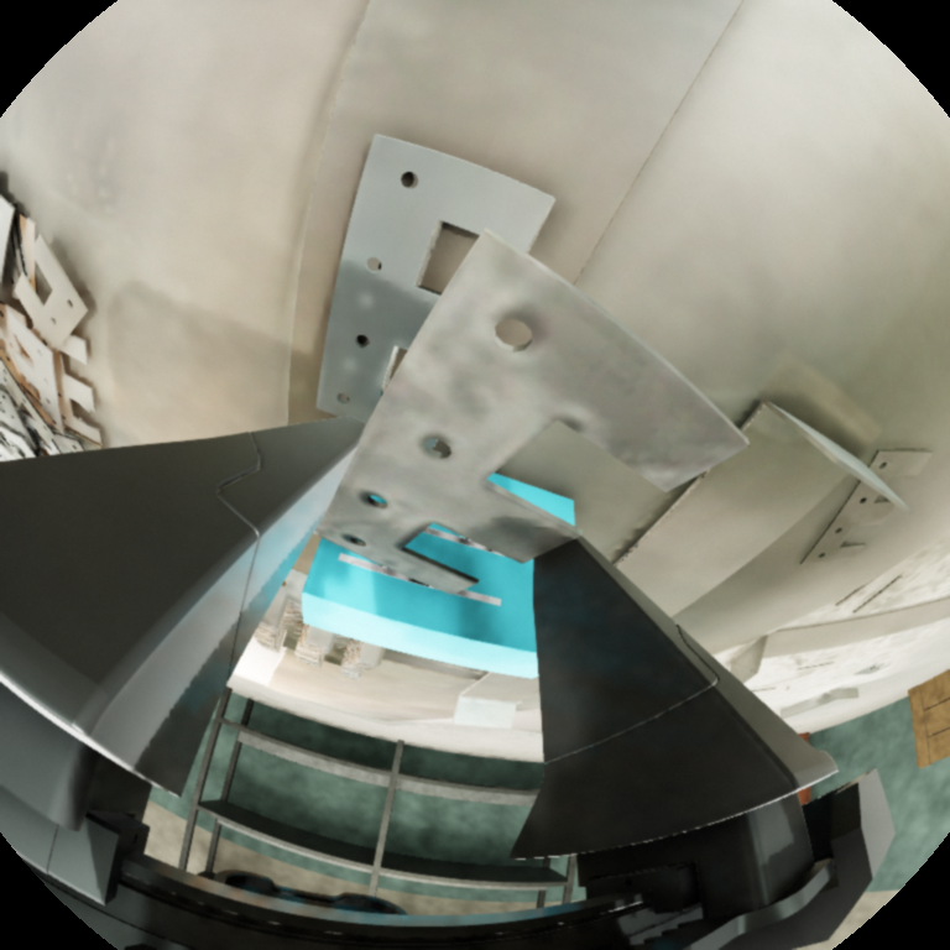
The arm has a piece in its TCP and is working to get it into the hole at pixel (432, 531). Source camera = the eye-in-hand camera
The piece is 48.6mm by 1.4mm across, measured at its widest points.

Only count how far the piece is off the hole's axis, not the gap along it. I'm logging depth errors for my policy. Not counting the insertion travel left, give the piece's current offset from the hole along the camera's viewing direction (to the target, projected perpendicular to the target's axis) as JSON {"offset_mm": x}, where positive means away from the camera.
{"offset_mm": -25.2}

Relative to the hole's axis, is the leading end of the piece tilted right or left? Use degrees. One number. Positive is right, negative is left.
-11

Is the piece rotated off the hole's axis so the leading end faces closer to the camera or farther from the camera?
Farther

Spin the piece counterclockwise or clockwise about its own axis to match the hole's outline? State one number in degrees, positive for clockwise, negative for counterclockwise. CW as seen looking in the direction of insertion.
-3

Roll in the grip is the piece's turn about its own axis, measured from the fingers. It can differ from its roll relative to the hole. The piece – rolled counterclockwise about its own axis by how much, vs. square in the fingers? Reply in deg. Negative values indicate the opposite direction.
-1
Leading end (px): (384, 564)
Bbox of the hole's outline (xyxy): [366, 508, 494, 552]
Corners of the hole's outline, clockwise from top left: (368, 508), (494, 547), (494, 552), (366, 513)
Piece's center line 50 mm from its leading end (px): (456, 505)
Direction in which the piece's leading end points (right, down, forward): [-0.49, 0.43, 0.76]
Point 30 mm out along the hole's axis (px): (459, 485)
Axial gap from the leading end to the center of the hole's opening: 9.1 mm
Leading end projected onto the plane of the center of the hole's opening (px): (380, 575)
